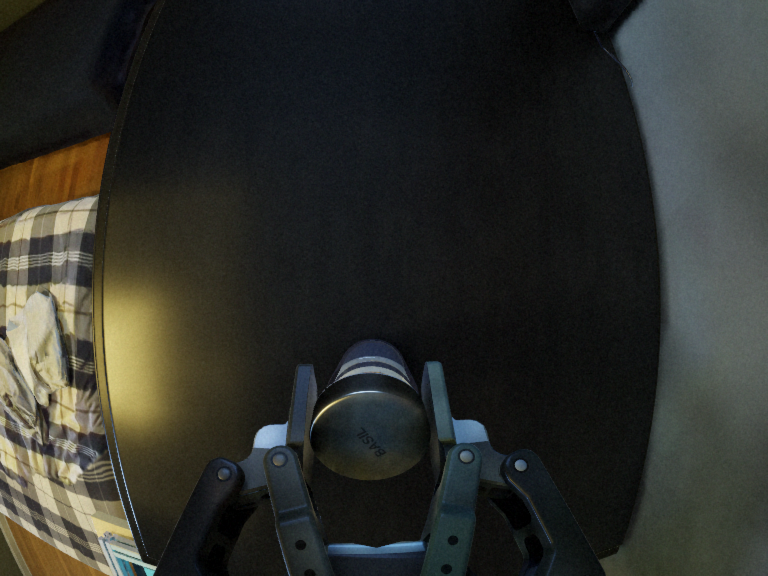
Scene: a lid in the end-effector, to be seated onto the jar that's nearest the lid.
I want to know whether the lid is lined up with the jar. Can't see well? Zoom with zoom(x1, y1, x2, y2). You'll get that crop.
zoom(270, 320, 450, 500)
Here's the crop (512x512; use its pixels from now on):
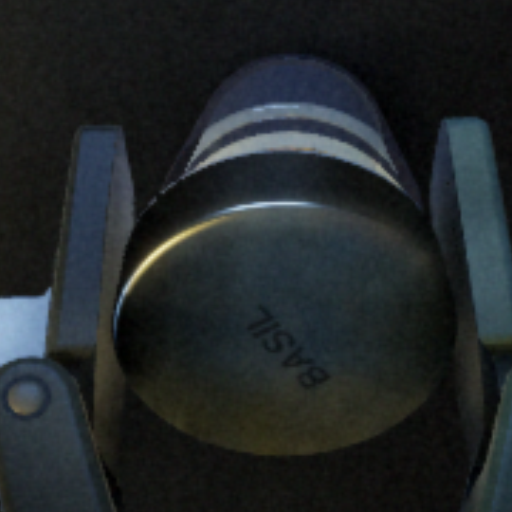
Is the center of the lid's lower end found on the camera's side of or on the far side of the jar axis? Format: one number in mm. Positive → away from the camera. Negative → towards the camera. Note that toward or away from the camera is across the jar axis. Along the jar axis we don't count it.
0.3
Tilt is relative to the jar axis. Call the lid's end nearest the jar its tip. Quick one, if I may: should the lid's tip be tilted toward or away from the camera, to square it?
Away
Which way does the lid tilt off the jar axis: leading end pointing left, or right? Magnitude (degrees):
Left, 2 degrees
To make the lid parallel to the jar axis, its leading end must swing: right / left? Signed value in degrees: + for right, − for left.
2
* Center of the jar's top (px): x=290, y=237
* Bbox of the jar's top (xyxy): [158, 108, 423, 357]
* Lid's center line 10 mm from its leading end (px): x=284, y=328
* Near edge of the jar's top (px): x=294, y=107
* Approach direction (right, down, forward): [-0.03, 0.03, 1.00]
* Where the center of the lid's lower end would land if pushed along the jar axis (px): x=284, y=239
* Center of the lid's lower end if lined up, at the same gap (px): x=289, y=280
